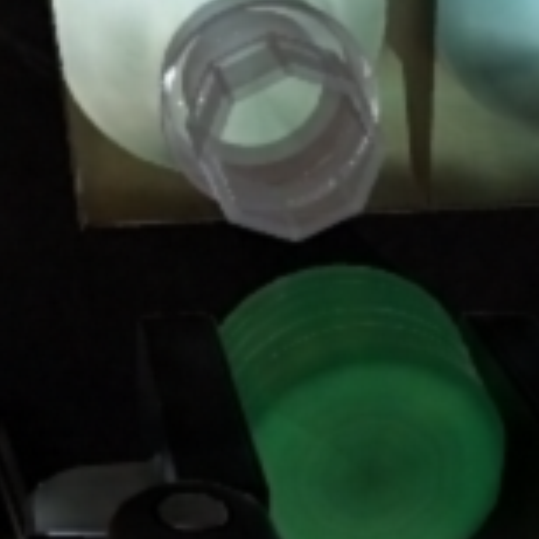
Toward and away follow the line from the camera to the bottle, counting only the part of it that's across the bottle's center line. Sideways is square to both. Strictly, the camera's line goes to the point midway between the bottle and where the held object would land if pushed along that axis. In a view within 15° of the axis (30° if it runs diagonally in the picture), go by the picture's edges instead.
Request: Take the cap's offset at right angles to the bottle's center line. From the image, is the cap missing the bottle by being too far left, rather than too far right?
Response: Yes

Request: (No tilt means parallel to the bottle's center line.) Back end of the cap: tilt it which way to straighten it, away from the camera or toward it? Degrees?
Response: Toward the camera, 5°

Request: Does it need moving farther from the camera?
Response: No.

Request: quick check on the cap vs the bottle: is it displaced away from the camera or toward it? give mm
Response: away from the camera, 13.3 mm

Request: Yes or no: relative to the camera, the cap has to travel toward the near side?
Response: Yes
